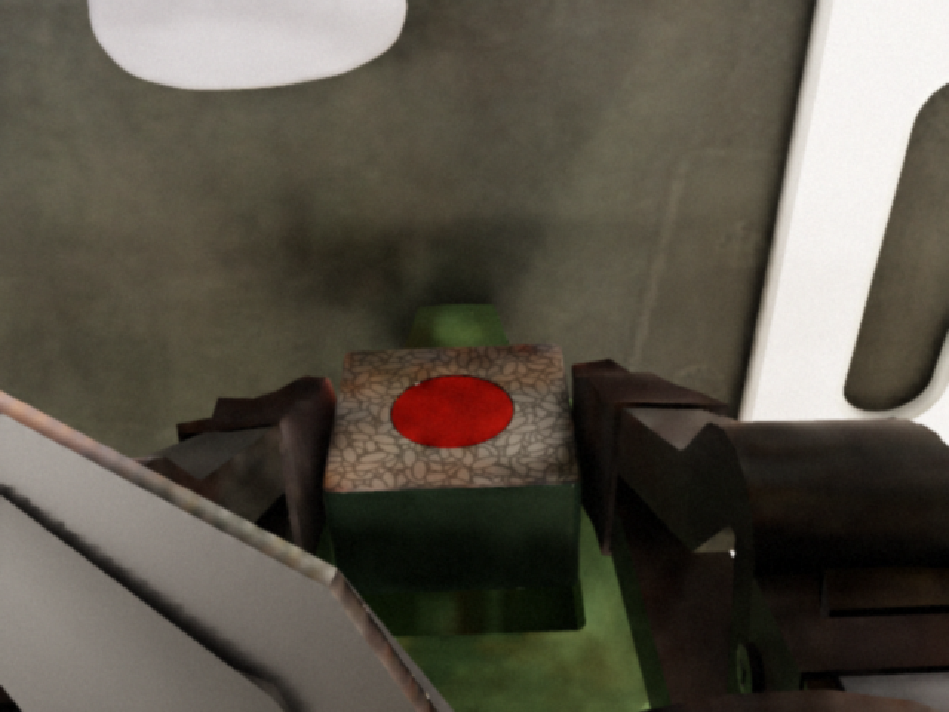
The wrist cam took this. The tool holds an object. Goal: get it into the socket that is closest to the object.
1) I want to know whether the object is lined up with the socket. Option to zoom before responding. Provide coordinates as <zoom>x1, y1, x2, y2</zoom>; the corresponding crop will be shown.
<zoom>290, 262, 740, 712</zoom>
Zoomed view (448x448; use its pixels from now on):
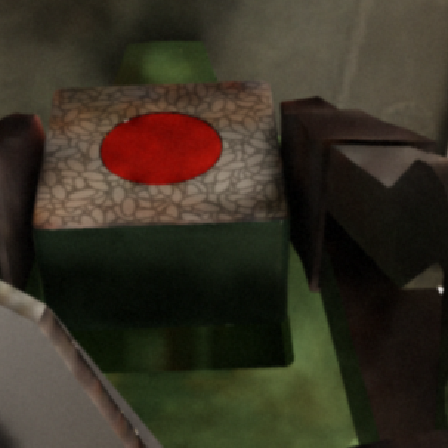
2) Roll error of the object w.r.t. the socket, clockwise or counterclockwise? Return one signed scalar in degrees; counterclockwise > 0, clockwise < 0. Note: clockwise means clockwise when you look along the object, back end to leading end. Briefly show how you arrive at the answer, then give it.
Across its leading end, its midline runs from [56, 252] to [277, 244]
Matched to the socket, that would run from [56, 252] to [277, 243]
So it's rolled about 0°
Final answer: 0
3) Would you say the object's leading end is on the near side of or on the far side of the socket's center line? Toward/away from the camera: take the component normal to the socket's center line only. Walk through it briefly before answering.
Leading end at [167, 248], socket at [167, 276]
Gap along the axis ≈ 2.0 mm
Pushed straight in, it lands at [167, 256]
Its miss has a component of 19.7 px to the far side
Scale that way ≈ 4.54 px/mm
Offset = 19.7 / 4.54 = 4.3 mm
Final answer: Far side
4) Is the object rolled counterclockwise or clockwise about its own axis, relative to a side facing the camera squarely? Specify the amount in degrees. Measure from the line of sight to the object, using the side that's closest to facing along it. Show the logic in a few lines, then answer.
Across its leading end, its midline runs from [56, 252] to [277, 244]
Square to the camera, that would run from [56, 255] to [277, 241]
So it's rolled about 2° clockwise
Final answer: 2° clockwise
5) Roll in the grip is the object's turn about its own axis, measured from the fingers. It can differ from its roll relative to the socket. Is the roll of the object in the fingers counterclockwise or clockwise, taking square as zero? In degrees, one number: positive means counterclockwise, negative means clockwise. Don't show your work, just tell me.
-1
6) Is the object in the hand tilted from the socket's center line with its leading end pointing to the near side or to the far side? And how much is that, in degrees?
4° to the near side
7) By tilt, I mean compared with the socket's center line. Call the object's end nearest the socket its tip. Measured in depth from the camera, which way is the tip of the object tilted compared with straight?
Toward the camera
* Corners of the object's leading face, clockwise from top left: [65, 183], [268, 176], [288, 325], [45, 334]
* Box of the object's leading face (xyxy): [45, 176, 288, 334]
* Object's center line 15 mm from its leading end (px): [162, 175]
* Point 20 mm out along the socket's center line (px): [162, 184]
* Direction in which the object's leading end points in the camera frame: [0.04, 0.84, 0.54]
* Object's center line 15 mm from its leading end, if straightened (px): [163, 180]
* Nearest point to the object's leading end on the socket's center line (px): [167, 267]
